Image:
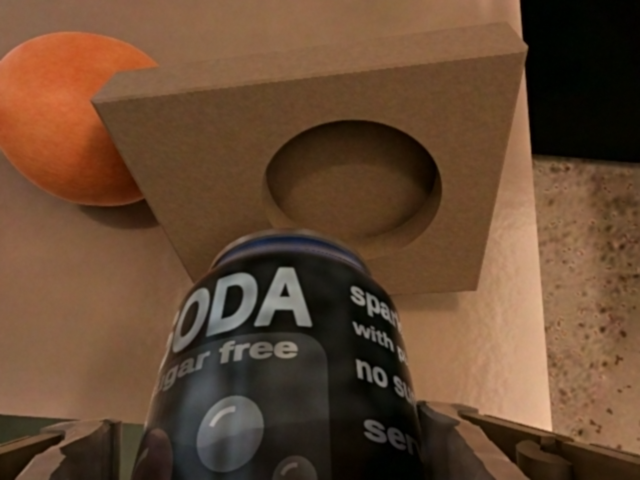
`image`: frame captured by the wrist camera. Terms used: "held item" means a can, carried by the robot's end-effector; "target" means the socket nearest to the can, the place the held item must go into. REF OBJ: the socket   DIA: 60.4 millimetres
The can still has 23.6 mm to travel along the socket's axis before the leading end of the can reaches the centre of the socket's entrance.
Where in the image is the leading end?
(291, 288)

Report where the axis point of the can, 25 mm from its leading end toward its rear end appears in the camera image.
(288, 354)

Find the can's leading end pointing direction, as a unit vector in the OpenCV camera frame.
[-0.02, -0.68, 0.74]

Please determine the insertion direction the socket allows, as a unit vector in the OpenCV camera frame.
[0.04, -0.71, 0.70]

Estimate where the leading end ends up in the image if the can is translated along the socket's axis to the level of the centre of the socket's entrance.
(297, 238)

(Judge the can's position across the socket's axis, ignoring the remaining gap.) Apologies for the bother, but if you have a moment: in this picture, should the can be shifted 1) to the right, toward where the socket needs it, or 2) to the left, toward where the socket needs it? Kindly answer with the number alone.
1

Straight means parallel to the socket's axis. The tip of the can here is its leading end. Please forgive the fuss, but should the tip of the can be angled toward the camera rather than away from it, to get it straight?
Yes

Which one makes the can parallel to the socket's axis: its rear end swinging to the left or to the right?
Left

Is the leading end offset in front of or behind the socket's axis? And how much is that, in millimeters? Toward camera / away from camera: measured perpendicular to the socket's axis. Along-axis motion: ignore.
Behind, 19 mm

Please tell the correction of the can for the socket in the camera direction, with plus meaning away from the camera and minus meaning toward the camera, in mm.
-19 mm
